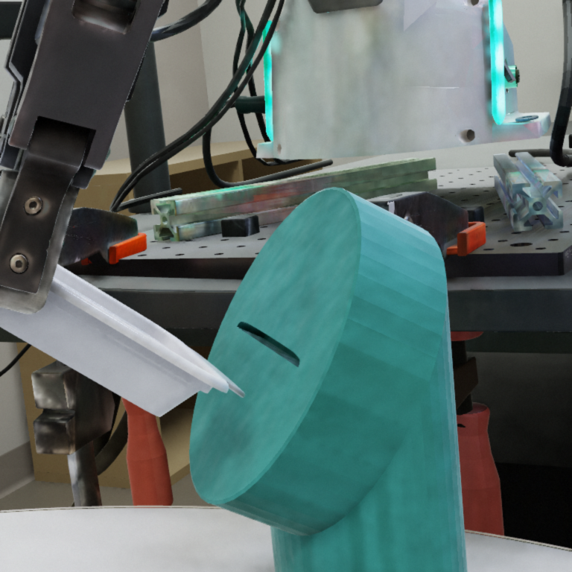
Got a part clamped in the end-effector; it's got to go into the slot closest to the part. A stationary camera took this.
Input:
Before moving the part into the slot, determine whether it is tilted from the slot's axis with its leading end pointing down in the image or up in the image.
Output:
Down
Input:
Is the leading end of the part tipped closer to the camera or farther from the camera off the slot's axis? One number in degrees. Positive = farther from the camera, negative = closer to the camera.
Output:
0
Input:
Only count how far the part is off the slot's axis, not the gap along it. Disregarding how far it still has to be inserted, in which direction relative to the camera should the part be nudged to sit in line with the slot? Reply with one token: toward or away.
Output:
toward
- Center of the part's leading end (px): (229, 382)
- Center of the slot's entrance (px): (266, 340)
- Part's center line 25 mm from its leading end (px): (172, 347)
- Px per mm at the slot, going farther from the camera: 0.9
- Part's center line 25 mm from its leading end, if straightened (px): (167, 356)
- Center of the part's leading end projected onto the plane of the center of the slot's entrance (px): (244, 388)
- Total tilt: 8 degrees
